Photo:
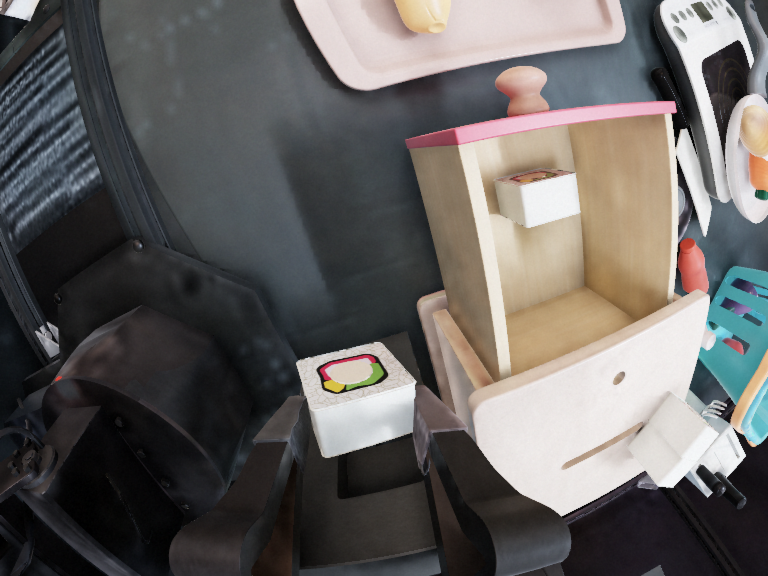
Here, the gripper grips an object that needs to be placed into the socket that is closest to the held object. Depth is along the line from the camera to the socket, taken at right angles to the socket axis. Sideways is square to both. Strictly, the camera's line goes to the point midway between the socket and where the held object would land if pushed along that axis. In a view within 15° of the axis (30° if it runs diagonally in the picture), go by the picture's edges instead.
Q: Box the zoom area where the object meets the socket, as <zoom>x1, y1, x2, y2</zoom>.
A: <zoom>230, 320, 450, 540</zoom>
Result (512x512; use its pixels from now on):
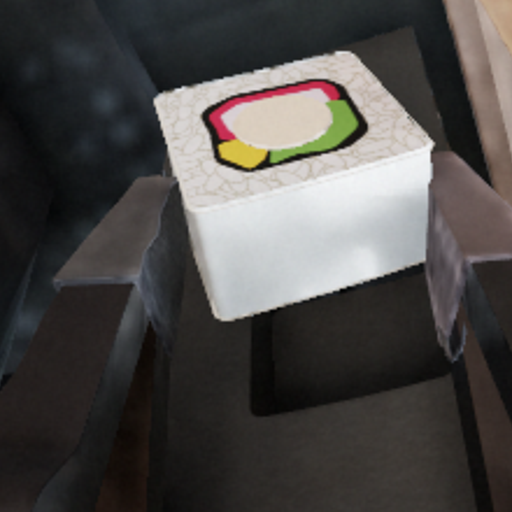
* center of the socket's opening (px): [343, 320]
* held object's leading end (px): [297, 226]
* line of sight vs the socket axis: 41 degrees
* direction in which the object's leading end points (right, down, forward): [0.08, 0.95, 0.30]
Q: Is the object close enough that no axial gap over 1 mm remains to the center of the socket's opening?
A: no
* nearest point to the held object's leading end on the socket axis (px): [297, 227]
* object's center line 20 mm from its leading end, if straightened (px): [257, 140]
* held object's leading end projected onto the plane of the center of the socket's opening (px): [343, 320]
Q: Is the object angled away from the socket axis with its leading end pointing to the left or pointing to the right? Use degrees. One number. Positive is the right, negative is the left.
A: -13
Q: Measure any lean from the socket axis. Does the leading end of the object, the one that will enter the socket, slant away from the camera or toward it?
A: toward
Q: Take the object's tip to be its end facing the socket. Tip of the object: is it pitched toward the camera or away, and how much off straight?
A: Toward, 2°
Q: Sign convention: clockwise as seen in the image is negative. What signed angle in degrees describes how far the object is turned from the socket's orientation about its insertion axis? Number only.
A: 17
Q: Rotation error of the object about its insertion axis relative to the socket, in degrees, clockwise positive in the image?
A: -17
